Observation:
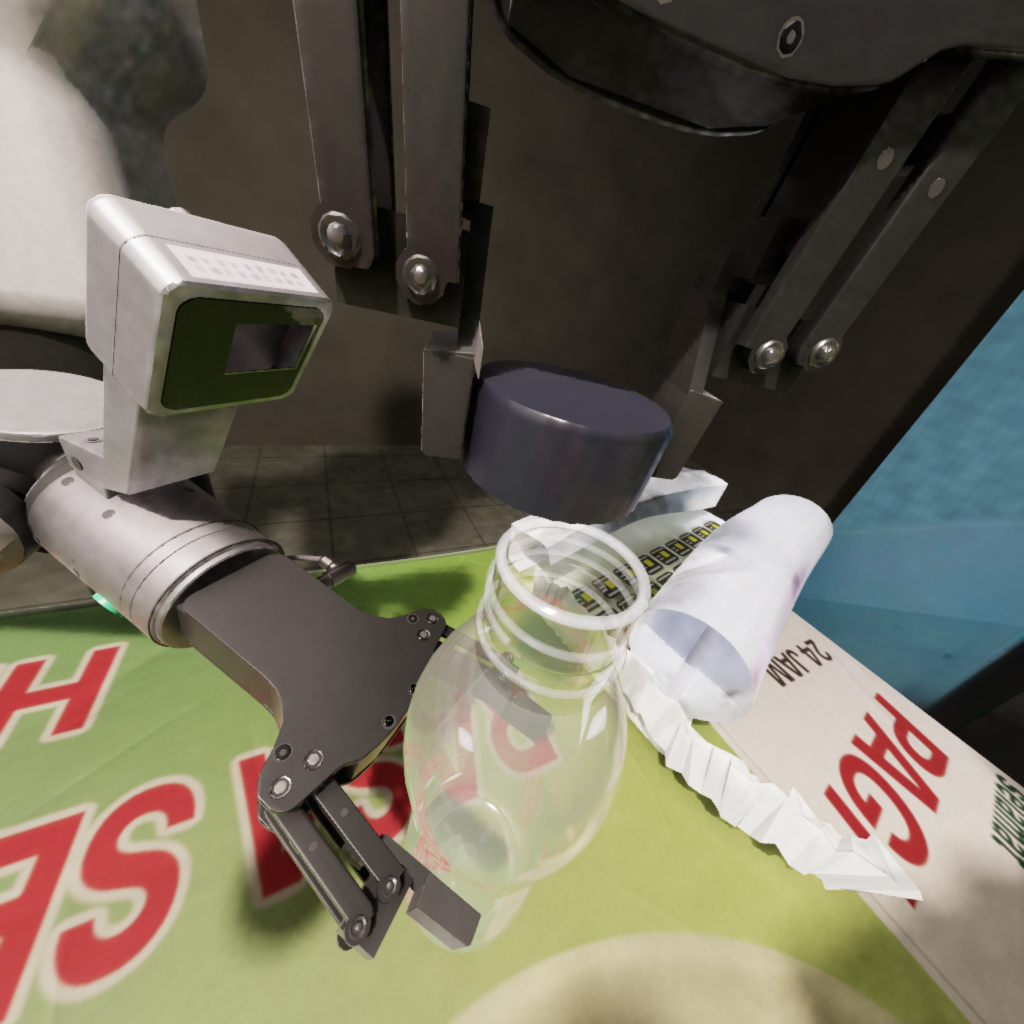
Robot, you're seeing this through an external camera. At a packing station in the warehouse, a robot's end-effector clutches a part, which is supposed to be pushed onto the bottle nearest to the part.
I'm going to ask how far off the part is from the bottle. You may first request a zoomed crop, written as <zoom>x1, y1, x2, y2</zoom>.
<zoom>350, 290, 790, 730</zoom>
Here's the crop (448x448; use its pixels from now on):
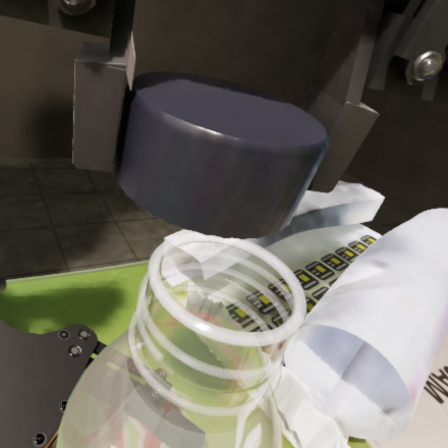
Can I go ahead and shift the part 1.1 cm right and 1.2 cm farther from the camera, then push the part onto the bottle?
Not yet. That move goes the wrong way. Swing the part's rear end 2° farther from the camera, pivoting on its bottom. Move the part 1.1 cm right and 1.2 cm closer to the camera. Then push it straight on.
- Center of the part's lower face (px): [204, 182]
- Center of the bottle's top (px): [228, 274]
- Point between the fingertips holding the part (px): [210, 154]
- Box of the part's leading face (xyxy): [114, 142, 293, 239]
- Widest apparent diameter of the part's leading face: 185 px
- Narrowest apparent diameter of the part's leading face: 84 px
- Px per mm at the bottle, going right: 4.9
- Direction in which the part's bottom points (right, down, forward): [-0.21, 0.80, 0.57]
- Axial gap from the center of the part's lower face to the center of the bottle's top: 1.3 cm
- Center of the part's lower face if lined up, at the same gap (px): [248, 222]
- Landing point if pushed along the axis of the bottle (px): [191, 230]
